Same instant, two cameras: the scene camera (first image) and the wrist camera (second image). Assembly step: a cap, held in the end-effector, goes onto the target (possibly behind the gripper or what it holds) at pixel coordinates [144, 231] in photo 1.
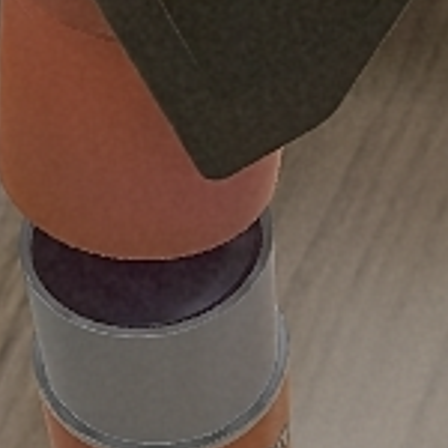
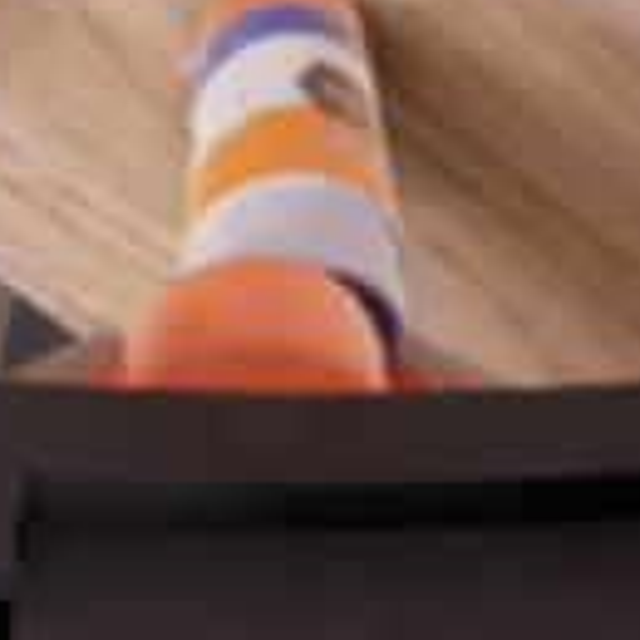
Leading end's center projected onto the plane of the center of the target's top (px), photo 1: (140, 190)
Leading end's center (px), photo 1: (135, 156)
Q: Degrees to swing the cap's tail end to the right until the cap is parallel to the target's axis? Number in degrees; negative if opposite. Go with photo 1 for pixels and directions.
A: -9.4
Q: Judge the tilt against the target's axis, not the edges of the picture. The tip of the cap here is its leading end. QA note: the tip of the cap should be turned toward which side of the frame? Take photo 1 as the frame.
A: Right
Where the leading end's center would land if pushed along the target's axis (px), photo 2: (254, 344)
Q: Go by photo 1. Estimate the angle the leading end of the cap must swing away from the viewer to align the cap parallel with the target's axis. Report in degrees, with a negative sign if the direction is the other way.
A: 3.1
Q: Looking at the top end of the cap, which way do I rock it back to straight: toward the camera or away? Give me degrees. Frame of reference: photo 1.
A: Toward the camera, 3.1°
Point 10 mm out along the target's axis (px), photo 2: (303, 405)
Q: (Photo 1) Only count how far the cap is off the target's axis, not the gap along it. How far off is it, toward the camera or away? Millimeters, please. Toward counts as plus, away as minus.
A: -5.3 mm
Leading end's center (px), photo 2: (254, 368)
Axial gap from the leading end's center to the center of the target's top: 5.0 mm
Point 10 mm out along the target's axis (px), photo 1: (135, 162)
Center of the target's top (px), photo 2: (300, 355)
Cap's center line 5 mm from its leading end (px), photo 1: (139, 118)
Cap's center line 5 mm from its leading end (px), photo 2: (254, 387)
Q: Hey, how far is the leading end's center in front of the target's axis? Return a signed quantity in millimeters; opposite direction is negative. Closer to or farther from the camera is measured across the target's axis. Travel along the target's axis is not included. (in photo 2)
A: 1.8
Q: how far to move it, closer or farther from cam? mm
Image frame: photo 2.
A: farther, 1.8 mm
